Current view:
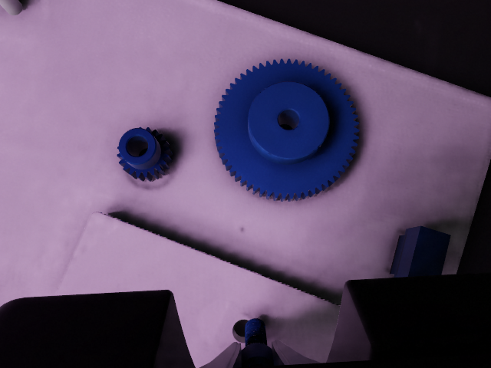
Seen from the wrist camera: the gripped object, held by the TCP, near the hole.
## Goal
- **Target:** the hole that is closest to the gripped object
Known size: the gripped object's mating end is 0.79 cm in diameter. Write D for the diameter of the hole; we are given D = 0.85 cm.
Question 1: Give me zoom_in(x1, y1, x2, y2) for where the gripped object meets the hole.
zoom_in(200, 268, 300, 368)
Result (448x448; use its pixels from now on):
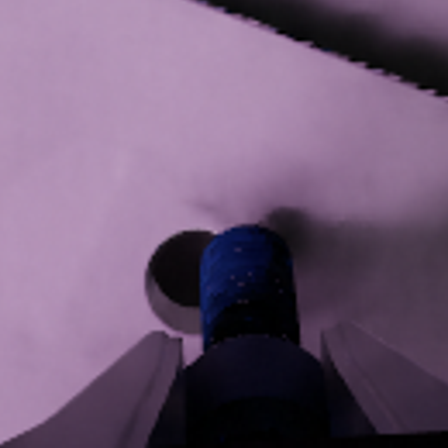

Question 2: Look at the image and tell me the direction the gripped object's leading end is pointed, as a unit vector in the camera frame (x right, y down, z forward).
[-0.01, -0.24, 0.97]

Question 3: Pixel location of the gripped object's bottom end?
(246, 262)

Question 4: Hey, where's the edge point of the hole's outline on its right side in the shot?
(246, 281)

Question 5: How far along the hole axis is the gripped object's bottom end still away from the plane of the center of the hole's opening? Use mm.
Hard to tell from nearly end-on: about 0 to 20 mm. A side view would help.

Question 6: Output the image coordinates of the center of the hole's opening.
(196, 281)

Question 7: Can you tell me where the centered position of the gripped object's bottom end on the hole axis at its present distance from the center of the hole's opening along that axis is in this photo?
(196, 289)

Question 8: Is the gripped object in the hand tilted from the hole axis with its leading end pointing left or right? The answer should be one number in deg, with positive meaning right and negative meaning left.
-1

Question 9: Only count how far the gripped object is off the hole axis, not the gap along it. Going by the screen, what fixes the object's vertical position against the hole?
Bring it lower

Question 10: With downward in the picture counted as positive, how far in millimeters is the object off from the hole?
-2 mm

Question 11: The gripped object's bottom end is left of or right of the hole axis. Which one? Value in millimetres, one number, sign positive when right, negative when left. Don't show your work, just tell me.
+4

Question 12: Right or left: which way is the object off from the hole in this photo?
It's off to the right.

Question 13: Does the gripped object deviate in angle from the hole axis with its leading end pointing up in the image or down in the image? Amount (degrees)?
up, 23°

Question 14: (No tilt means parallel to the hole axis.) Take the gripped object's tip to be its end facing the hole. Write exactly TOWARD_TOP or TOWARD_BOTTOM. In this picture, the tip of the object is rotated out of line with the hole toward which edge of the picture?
TOWARD_TOP

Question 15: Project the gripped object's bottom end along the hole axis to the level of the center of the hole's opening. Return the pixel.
(245, 255)

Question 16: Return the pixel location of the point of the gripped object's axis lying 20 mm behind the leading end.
(255, 405)
